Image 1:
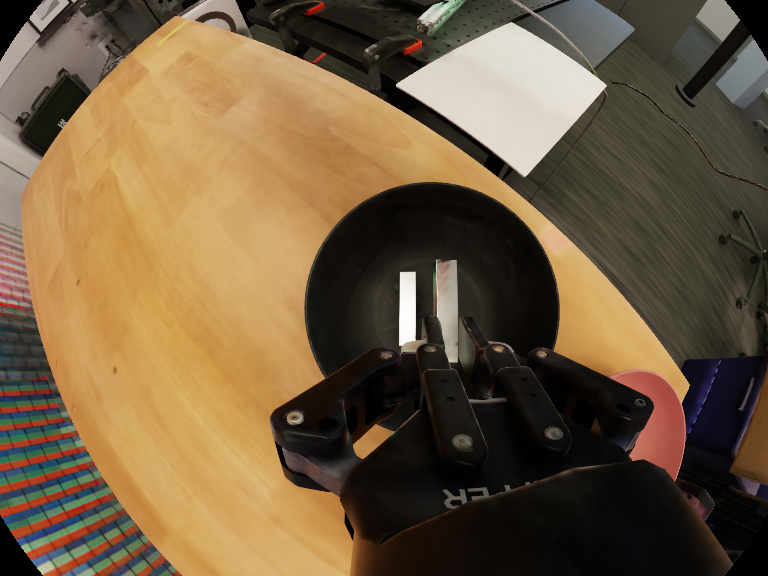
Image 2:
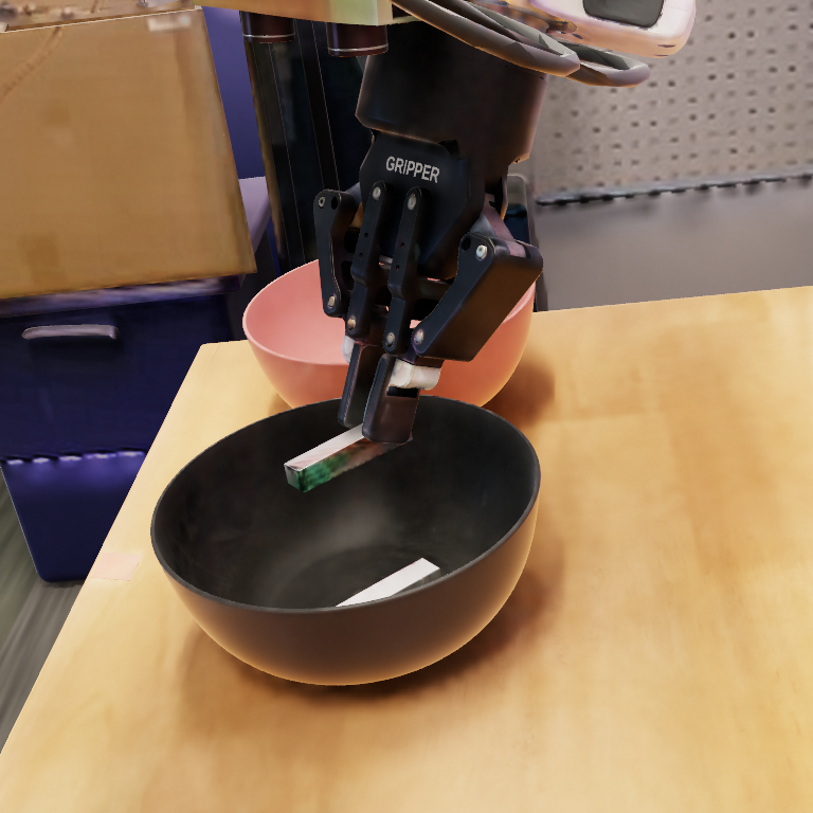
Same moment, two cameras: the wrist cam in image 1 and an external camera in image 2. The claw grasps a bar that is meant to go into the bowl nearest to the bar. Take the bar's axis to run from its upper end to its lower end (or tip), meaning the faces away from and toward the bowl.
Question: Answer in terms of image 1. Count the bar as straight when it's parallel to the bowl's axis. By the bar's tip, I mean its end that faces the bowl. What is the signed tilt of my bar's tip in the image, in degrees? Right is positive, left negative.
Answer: -1.9°
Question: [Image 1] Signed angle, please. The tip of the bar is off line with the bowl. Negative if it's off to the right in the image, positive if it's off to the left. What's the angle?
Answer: 1.9°
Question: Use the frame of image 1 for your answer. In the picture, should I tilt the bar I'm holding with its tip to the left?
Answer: No
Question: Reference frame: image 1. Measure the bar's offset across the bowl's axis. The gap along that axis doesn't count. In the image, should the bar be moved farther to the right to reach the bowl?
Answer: No
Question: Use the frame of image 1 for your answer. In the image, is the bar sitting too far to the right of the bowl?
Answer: Yes
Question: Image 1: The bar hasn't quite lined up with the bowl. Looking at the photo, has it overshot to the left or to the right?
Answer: It has overshot to the right.
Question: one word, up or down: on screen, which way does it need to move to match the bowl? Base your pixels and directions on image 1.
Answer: up
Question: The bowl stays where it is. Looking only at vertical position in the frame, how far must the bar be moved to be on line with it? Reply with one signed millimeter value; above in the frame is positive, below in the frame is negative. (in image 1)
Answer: +7 mm
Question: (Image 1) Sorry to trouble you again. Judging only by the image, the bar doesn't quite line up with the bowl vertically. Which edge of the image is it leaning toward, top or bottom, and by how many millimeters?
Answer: Bottom, 7 mm
